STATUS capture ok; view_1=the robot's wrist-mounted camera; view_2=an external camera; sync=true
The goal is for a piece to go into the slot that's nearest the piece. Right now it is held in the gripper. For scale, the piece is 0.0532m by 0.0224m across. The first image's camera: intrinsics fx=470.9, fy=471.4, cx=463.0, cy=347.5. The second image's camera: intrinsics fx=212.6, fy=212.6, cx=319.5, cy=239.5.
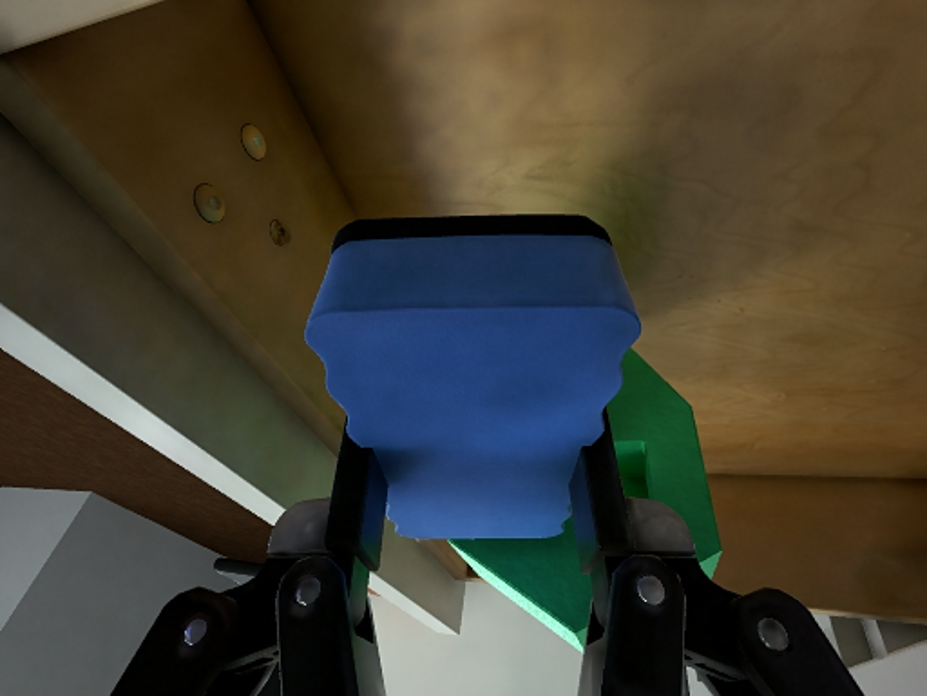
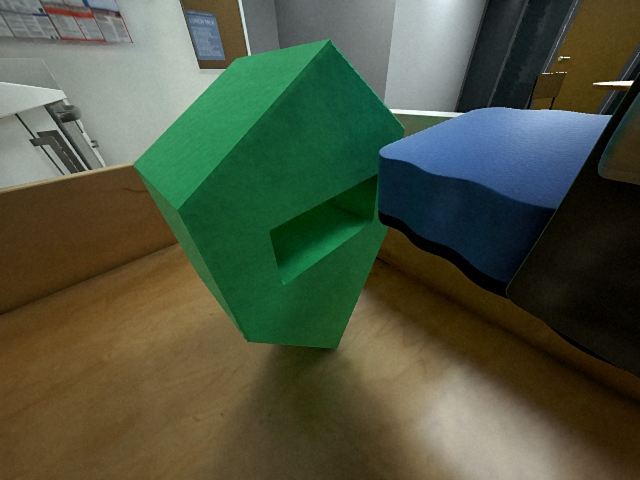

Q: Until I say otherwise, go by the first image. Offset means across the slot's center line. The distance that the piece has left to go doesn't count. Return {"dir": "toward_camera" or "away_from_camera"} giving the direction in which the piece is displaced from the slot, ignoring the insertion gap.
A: {"dir": "toward_camera"}
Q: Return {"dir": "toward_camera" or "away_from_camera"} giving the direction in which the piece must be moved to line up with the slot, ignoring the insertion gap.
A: {"dir": "away_from_camera"}
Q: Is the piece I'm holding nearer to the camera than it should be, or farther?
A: It's nearer than it should be.
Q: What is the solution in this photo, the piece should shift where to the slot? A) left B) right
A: B
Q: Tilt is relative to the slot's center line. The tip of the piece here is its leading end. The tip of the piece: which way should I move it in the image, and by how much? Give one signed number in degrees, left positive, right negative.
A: -13°
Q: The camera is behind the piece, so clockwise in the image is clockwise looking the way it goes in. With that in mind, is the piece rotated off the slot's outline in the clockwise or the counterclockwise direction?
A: It's rotated off in the counterclockwise direction.
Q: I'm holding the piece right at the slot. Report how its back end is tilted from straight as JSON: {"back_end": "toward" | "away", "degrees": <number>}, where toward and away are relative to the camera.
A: {"back_end": "toward", "degrees": 6}
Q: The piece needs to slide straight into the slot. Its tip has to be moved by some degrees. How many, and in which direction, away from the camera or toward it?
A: 6 degrees, toward the camera.
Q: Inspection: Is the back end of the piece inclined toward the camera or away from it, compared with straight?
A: The back end is inclined 6° toward the camera.
